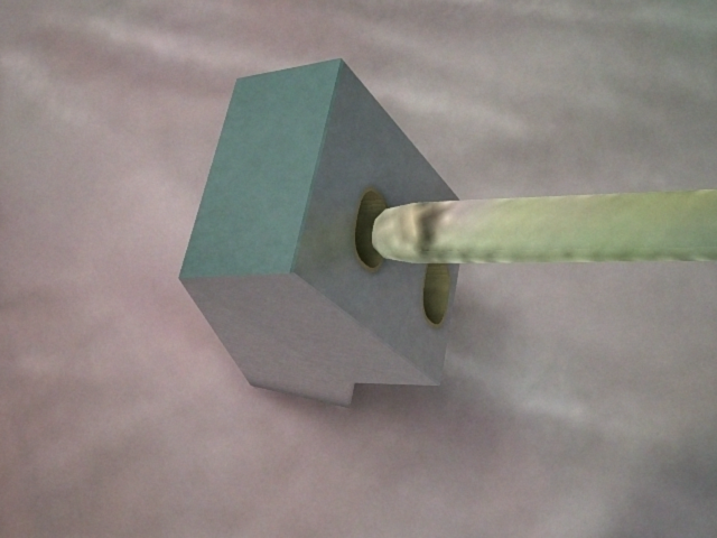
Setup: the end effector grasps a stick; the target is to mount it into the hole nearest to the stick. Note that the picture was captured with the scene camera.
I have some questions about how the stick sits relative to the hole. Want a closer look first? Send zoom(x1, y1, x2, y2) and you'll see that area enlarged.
zoom(300, 90, 600, 390)
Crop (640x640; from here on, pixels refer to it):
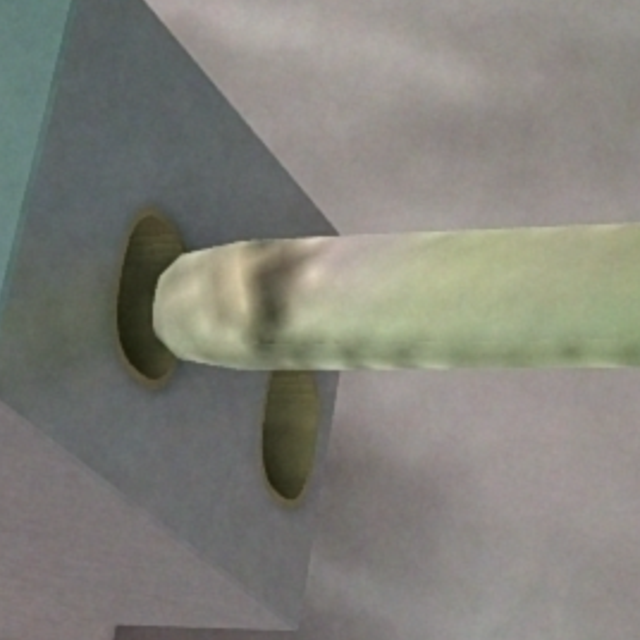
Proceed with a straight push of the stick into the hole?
No. Swing the stick's back end 2° up in the image and 5° closer to the camera, pivoting on its leading end. Then slide it straight in.
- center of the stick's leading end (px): [164, 307]
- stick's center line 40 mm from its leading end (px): [504, 298]
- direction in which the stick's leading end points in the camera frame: [-0.89, 0.01, 0.45]
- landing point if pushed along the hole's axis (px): [148, 308]
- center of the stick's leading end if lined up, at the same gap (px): [169, 296]
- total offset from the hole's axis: 1.7 mm
